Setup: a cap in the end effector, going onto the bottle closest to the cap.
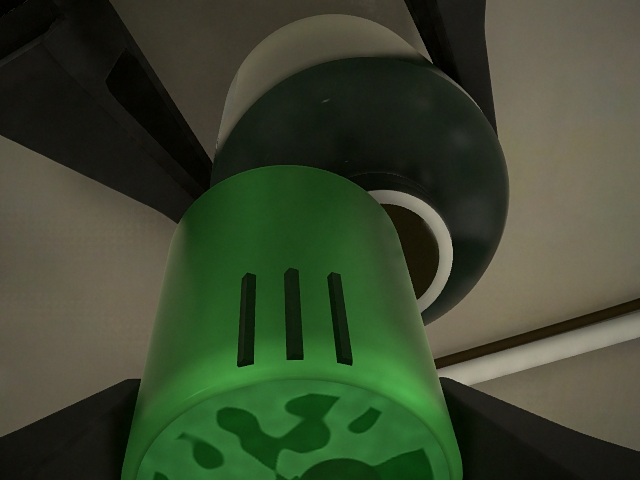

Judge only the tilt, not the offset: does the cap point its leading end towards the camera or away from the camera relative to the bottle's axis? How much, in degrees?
8 degrees towards
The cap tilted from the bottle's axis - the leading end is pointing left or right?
Right
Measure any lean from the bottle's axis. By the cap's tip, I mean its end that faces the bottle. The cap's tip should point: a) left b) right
a
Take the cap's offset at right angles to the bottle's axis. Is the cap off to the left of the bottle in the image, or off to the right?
It's off to the left.
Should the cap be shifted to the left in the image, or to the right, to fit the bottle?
It should be shifted to the right.
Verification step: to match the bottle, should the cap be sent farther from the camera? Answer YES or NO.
YES
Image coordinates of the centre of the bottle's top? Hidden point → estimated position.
[380, 263]
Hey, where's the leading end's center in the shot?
[286, 269]
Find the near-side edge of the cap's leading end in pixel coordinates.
[259, 166]
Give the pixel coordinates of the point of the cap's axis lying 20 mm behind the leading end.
[288, 350]
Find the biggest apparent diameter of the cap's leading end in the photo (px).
234
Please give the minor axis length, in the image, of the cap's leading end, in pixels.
196
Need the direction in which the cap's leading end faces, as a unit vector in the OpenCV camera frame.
[-0.06, -0.51, 0.86]
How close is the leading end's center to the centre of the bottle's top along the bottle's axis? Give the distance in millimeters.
7.3 mm
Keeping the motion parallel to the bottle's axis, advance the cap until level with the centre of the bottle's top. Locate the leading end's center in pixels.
[284, 251]
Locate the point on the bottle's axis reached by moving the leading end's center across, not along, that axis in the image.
[386, 281]
